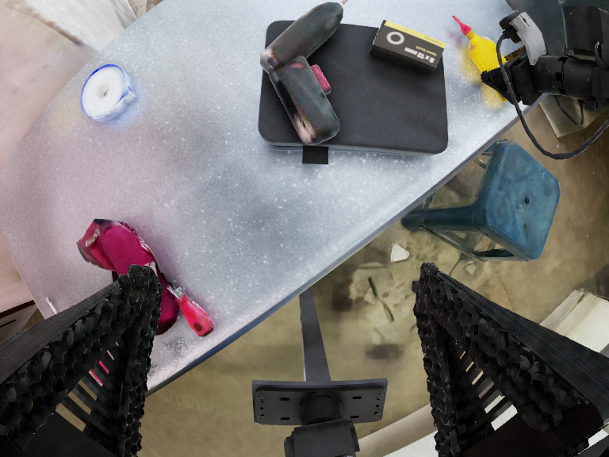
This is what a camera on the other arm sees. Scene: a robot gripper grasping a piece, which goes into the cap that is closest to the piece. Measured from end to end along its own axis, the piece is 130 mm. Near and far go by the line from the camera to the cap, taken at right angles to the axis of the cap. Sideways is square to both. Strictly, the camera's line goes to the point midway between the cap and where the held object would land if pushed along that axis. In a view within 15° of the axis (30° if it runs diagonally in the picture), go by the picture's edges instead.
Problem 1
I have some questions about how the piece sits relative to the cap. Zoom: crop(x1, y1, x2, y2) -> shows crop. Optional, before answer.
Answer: crop(410, 0, 510, 100)
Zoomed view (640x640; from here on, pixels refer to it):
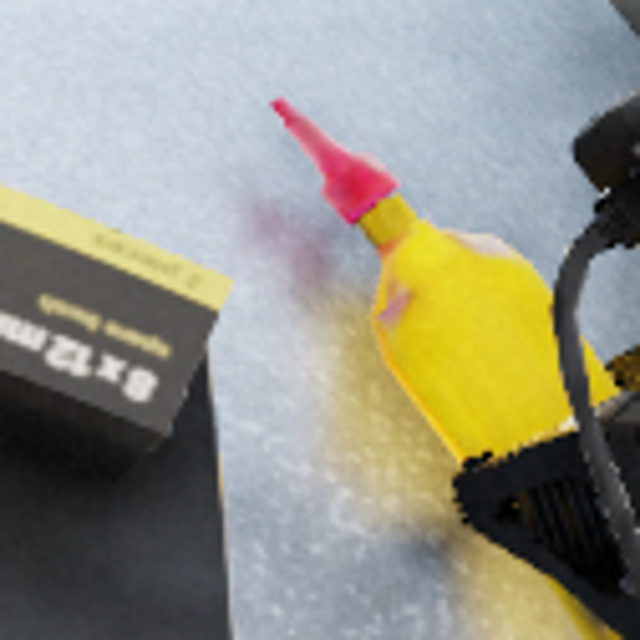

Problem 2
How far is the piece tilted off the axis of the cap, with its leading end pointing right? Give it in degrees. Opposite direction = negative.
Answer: +3

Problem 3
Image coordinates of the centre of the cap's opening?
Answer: (374, 204)

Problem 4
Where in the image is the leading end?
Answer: (377, 208)

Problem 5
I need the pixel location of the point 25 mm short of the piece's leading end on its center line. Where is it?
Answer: (436, 284)

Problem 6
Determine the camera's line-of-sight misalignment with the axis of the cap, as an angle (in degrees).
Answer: 87

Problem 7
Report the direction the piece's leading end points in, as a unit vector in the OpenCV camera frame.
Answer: [-0.61, -0.78, -0.11]

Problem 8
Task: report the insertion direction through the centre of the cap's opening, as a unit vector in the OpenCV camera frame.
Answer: [-0.65, -0.75, -0.09]

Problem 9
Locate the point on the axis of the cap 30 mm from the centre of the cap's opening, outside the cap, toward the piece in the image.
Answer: (449, 291)

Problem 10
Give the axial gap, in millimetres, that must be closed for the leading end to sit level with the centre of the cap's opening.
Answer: 1.4 mm

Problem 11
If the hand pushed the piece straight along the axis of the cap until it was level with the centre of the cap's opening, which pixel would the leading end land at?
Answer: (373, 204)
